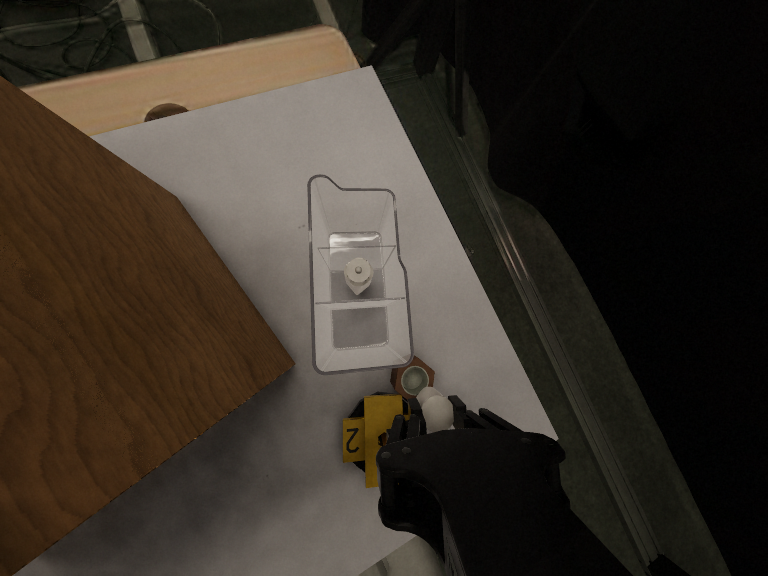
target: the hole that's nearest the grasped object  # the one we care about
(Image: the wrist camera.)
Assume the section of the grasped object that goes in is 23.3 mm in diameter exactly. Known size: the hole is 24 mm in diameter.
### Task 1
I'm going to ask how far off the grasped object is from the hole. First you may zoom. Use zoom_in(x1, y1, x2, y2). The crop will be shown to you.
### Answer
zoom_in(370, 330, 480, 440)
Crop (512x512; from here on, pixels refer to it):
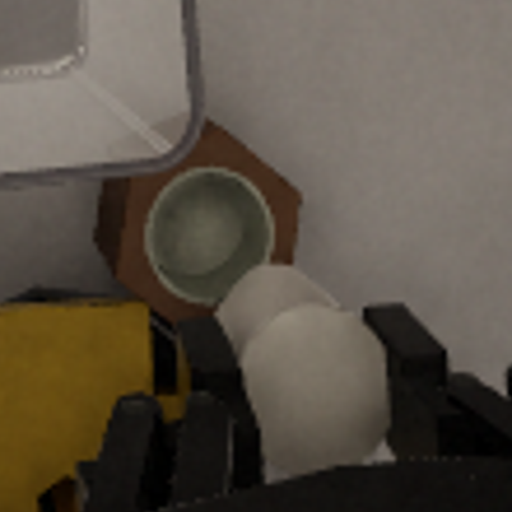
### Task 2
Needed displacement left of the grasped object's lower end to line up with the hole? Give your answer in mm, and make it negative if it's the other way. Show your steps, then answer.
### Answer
Leading end at (276, 331), hole at (210, 235)
Gap along the axis ≈ 17.3 mm
Pushed straight in, it lands at (248, 300)
Its miss has a component of 36.7 px right
Scale that way ≈ 4.89 px/mm
Offset = 36.7 / 4.89 = 7.5 mm
=> 7.5
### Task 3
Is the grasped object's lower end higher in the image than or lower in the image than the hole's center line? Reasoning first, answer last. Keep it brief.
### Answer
Leading end at (276, 331), hole at (210, 235)
Gap along the axis ≈ 17.3 mm
Pushed straight in, it lands at (248, 300)
Its miss has a component of 66.4 px down in the image
Scale that way ≈ 5.28 px/mm
Offset = 66.4 / 5.28 = 12.6 mm
=> Lower
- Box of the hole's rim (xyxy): [151, 172, 268, 298]
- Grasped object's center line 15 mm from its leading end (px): (297, 363)
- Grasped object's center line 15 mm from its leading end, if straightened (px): (305, 363)
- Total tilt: 5 degrees
